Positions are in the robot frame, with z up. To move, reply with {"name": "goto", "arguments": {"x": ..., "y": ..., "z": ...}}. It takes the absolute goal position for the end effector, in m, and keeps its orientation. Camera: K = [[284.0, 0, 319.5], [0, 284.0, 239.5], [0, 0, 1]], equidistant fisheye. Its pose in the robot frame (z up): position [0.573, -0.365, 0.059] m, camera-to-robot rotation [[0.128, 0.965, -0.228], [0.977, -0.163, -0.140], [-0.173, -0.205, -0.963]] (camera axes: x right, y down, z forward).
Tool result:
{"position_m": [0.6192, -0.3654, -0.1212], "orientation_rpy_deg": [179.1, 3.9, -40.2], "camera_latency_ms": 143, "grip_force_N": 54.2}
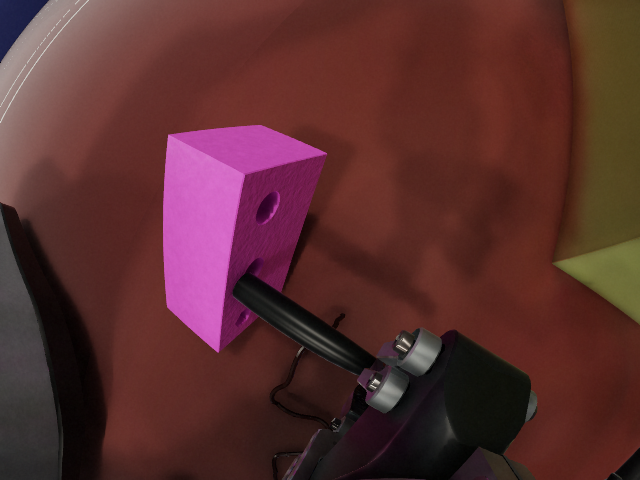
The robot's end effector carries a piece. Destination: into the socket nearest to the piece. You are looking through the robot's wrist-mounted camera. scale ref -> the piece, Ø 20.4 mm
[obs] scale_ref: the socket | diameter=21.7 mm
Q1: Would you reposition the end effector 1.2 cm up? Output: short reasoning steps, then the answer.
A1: Now at [0.6192, -0.3654, -0.1212]
Move by [0.0000, 0.0000, 0.0120]
x: 0.6192 + 0.0000 = 0.6192
y: -0.3654 + 0.0000 = -0.3654
z: -0.1212 + 0.0120 = -0.1092
Final answer: {"name": "goto", "arguments": {"x": 0.6192, "y": -0.3654, "z": -0.1092}}

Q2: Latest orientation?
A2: [179.1, 3.9, -40.2]
